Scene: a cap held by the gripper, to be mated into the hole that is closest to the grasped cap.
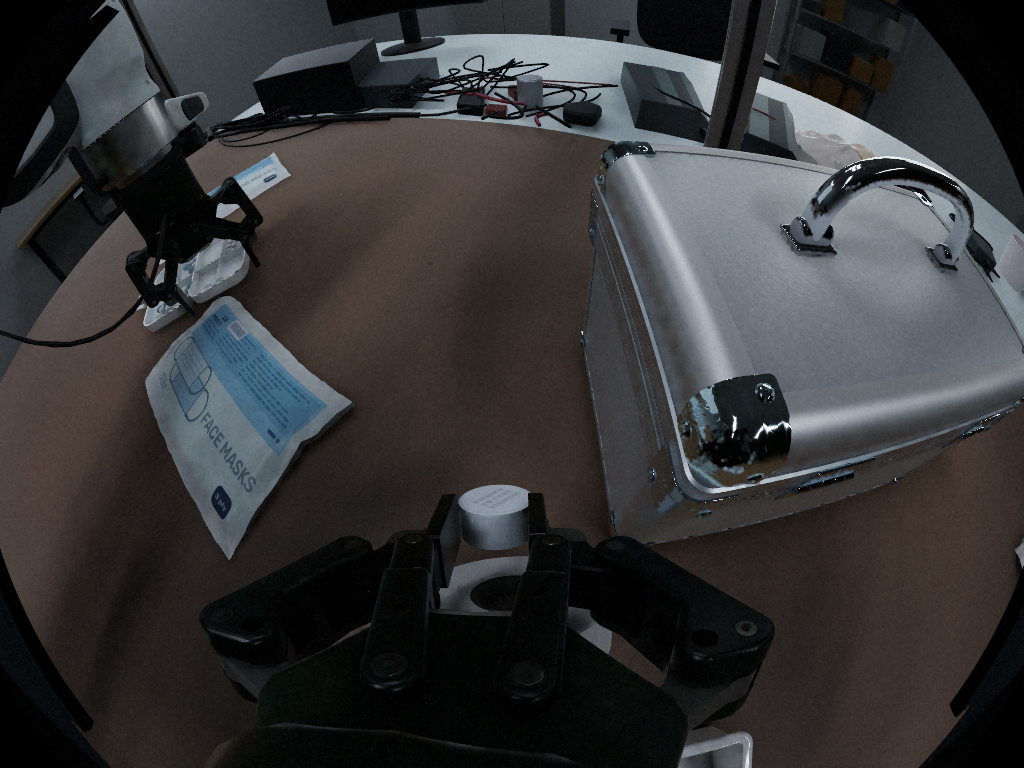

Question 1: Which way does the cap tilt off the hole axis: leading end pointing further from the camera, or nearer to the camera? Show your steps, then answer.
Leading end at [498, 531]
10 mm back along its center line: [496, 510]
If it were straight, that would be at [496, 509]
The difference has a component of 1.1 px nearer to the camera
At about 0.66 px/mm, that's 1.1 / 0.66 = 1.7 mm
Its rear end leans asin(1.7 / 10) = 10° that way, so its leading end points further from the camera
Final answer: Further
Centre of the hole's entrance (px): [512, 592]
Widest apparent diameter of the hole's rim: 75 px
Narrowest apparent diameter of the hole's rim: 33 px
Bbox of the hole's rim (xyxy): [474, 577, 549, 610]
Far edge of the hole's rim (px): [510, 577]
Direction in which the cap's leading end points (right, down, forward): [0.05, 0.99, 0.13]
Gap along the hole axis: 29.5 mm
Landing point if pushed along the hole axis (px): [502, 593]
